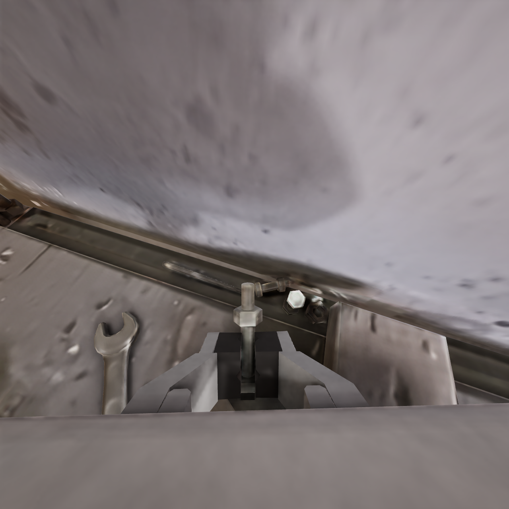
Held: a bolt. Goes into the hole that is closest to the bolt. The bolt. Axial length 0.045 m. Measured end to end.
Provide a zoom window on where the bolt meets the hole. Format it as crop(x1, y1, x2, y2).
crop(140, 270, 320, 450)
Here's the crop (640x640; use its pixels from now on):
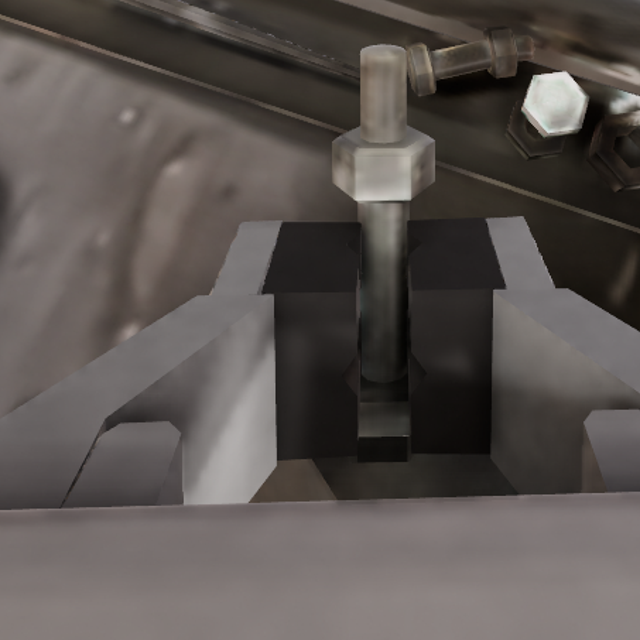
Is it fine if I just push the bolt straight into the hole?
Not yet. Swing the bolt's back end 4 degrees further from the camera, pivoting on its leading end. Then guide it straight in.
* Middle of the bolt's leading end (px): [383, 408]
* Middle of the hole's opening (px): [381, 428]
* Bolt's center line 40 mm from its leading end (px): [383, 85]
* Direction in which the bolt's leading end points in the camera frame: [0.00, 1.00, 0.03]
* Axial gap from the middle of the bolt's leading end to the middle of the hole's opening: 2.6 mm
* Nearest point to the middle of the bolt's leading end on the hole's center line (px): [381, 406]
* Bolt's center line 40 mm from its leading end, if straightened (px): [383, 81]
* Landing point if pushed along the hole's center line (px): [383, 429]
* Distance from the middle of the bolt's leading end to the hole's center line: 0.4 mm
